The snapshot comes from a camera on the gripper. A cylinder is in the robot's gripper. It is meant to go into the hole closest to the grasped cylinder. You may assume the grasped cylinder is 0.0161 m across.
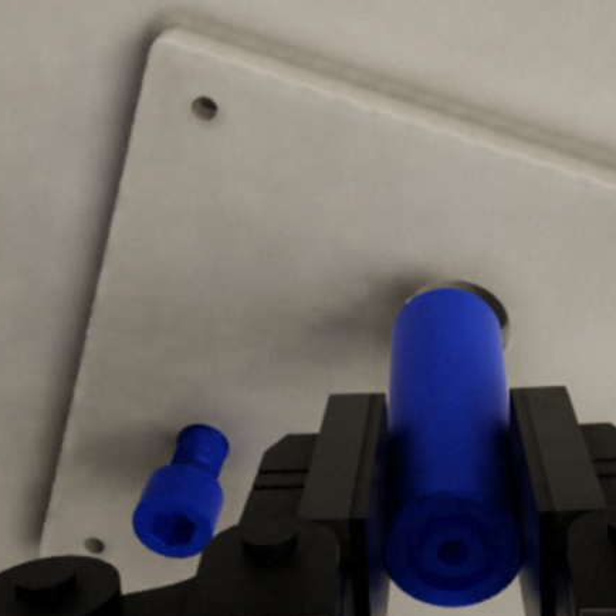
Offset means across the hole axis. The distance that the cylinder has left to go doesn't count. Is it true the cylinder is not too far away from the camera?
Yes
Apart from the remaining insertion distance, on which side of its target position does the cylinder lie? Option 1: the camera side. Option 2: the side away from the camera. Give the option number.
1
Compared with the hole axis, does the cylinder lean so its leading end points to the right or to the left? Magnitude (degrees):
left, 4°
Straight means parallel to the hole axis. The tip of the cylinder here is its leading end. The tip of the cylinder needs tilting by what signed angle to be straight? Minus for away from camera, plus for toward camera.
+5°
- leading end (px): [446, 335]
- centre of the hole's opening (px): [454, 328]
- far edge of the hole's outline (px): [448, 373]
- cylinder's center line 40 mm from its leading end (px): [451, 502]
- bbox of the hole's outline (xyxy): [399, 281, 508, 372]
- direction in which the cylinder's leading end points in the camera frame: [-0.01, -0.39, 0.92]
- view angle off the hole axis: 34°
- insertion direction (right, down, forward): [0.08, -0.47, 0.88]
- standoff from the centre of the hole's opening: 10.1 mm
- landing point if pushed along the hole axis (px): [451, 298]
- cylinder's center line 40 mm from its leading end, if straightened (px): [422, 524]
